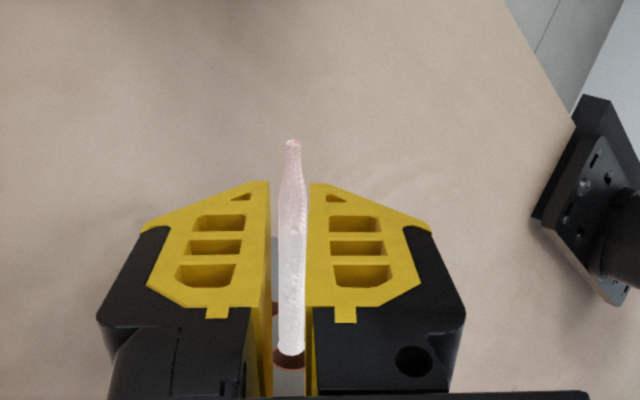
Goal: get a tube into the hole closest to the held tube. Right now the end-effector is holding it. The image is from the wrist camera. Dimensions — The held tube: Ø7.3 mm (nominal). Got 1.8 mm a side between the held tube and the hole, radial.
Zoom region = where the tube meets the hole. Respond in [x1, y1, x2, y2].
[210, 220, 390, 400]
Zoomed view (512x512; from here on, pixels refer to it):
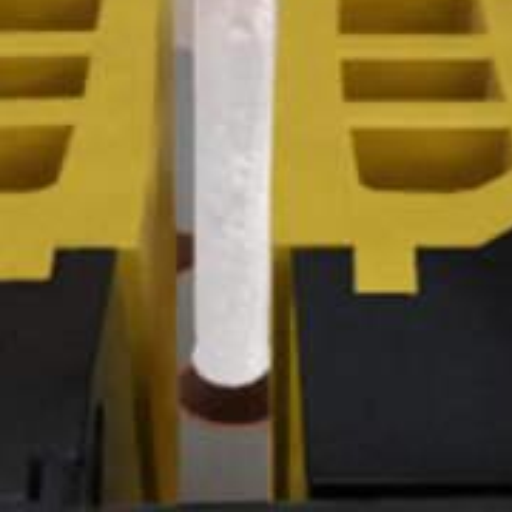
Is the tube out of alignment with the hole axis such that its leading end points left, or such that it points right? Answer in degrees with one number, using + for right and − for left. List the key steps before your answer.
Leading end at x=231, y=358
30 mm back along its center line: x=234, y=104
If it were straight, that would be at x=259, y=72
The difference has a component of 21.3 px left
At about 11.28 px/mm, that's 21.3 / 11.28 = 1.9 mm
Its rear end leans asin(1.9 / 30) = 4° that way, so its leading end points right
Final answer: 4
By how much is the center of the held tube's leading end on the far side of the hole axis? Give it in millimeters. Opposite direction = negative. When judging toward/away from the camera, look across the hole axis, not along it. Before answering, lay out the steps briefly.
Leading end at x=231, y=358, hole at x=229, y=391
Gap along the axis ≈ 5.1 mm
Pushed straight in, it lands at x=227, y=404
Its miss has a component of 12.3 px towards the camera
Scale that way ≈ 5.87 px/mm
Offset = 12.3 / 5.87 = 2.1 mm
Final answer: -2.1
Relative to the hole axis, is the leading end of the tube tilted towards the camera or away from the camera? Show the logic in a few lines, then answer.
Leading end at x=231, y=358
30 mm back along its center line: x=234, y=104
If it were straight, that would be at x=259, y=72
The difference has a component of 28.0 px towards the camera
At about 4.86 px/mm, that's 28.0 / 4.86 = 5.8 mm
Its rear end leans asin(5.8 / 30) = 11° that way, so its leading end points away from the camera
Final answer: Away
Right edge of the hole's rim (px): x=286, y=397
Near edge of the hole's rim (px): x=226, y=424
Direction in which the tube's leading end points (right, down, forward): [-0.03, 0.84, 0.54]
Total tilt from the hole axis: 12°
